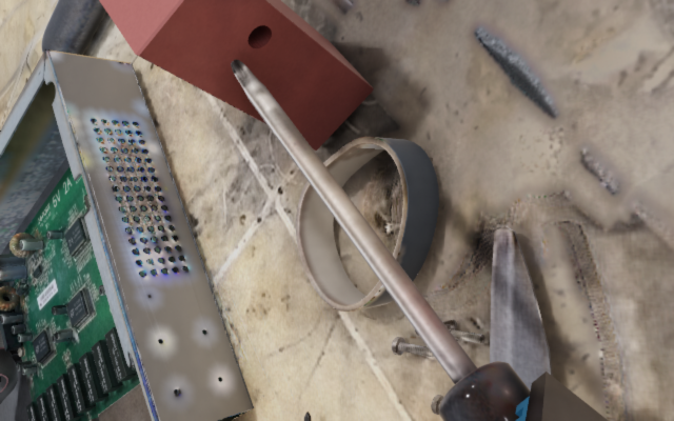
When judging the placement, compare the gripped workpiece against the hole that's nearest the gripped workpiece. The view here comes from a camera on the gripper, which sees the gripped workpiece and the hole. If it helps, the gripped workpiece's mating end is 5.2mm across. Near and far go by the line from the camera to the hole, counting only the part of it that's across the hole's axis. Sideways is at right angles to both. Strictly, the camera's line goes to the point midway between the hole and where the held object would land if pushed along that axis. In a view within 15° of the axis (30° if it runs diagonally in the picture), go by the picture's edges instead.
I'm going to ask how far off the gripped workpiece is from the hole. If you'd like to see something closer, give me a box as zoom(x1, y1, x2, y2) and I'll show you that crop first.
zoom(130, 0, 310, 180)
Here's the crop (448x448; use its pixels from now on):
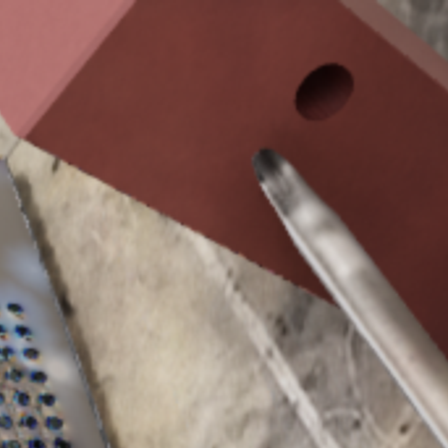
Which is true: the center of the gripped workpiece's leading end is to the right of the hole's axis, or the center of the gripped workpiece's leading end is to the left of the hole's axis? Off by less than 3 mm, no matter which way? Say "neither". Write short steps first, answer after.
Leading end at x=259, y=152, hole at x=324, y=92
Gap along the axis ≈ 4.2 mm
Pushed straight in, it lands at x=241, y=129
Its miss has a component of 87.9 px left
Scale that way ≈ 9.43 px/mm
Offset = 87.9 / 9.43 = 9.3 mm
Answer: left
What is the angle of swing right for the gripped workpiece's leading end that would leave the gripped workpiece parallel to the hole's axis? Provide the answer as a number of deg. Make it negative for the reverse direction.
-2
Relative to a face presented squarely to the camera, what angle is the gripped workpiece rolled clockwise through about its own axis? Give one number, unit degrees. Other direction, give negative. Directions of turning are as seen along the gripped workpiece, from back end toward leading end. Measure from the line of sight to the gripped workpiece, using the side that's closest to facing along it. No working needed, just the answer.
1
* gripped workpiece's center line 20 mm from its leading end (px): x=349, y=276
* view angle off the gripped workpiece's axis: 46°
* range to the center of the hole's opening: 17.5 cm
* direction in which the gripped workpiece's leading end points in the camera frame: [-0.52, -0.72, 0.47]
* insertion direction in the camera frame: [-0.54, -0.69, 0.48]
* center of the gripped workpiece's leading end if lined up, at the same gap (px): x=343, y=114
